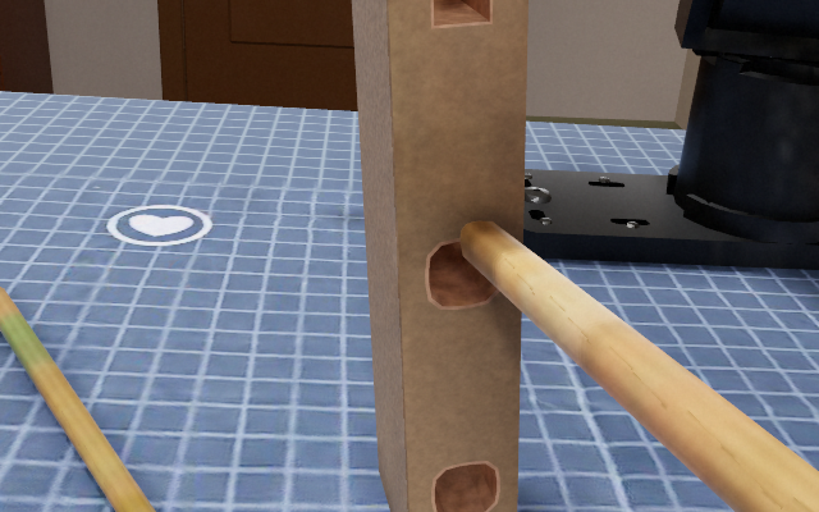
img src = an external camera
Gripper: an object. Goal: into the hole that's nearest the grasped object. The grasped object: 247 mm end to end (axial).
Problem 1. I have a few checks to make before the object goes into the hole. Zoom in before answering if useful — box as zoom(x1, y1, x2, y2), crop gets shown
zoom(380, 90, 640, 350)
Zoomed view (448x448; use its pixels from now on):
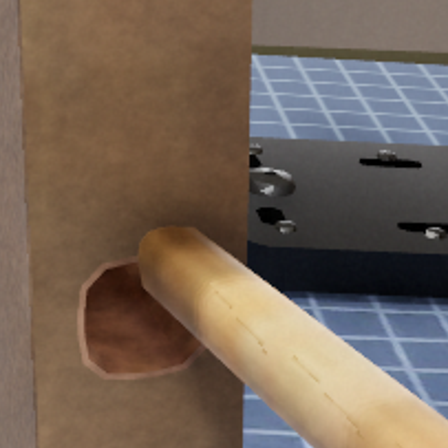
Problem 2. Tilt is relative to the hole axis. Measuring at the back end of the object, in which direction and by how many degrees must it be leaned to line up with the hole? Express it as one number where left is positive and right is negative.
+2°
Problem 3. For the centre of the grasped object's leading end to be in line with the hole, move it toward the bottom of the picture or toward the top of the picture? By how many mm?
8 mm down
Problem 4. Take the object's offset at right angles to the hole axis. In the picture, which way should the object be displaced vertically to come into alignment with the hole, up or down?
Down
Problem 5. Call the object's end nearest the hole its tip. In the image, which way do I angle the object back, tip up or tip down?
Tip up
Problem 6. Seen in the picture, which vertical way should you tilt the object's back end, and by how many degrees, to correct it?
Down, 9°
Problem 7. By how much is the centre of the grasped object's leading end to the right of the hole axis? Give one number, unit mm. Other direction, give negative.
+1
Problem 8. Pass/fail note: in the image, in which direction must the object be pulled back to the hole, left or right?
Left
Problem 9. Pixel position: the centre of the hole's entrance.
(145, 317)
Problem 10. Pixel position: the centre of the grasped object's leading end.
(164, 253)
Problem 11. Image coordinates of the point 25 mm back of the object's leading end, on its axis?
(251, 328)
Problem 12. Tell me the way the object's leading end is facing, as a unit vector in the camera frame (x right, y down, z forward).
[-0.23, -0.27, 0.93]
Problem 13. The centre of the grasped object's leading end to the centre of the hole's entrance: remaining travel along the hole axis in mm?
2 mm
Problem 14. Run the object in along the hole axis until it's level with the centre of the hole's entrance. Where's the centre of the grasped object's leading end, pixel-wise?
(159, 246)
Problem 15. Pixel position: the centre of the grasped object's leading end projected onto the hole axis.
(149, 325)
